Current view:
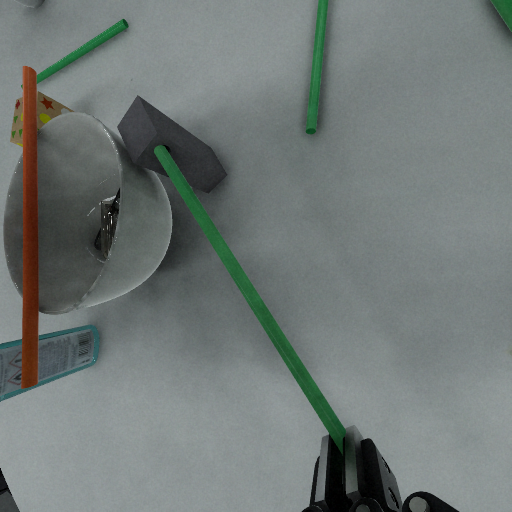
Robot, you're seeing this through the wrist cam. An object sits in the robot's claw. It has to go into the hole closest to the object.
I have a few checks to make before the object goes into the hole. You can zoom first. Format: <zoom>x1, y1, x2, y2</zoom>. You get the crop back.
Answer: <zoom>110, 120, 210, 220</zoom>
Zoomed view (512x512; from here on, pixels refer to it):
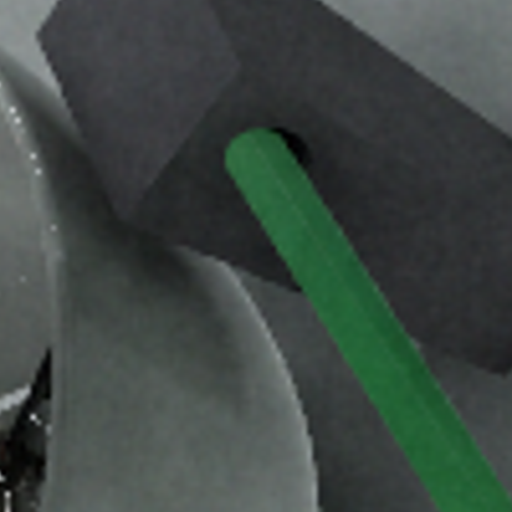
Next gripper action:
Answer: Tilt the object's back end 4.7° left and 3.8° closer to the camera, pivoting on its leading end. Move the object 1.3 mm right and 2.1 mm farther from the camera. Then guide it straight in.
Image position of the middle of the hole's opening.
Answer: (271, 161)
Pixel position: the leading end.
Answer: (256, 156)
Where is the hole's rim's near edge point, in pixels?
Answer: (255, 130)
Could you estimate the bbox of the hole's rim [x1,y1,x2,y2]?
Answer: [230, 128, 310, 193]
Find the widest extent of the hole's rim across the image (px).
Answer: 80 px
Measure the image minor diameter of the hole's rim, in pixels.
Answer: 65 px
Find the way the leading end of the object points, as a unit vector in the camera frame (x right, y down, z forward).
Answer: [-0.54, -0.82, 0.17]
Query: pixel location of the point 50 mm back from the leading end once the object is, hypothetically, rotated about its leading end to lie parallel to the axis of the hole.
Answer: (410, 460)
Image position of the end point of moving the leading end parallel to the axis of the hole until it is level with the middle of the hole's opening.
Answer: (254, 152)
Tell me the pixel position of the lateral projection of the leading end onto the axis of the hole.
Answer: (272, 165)
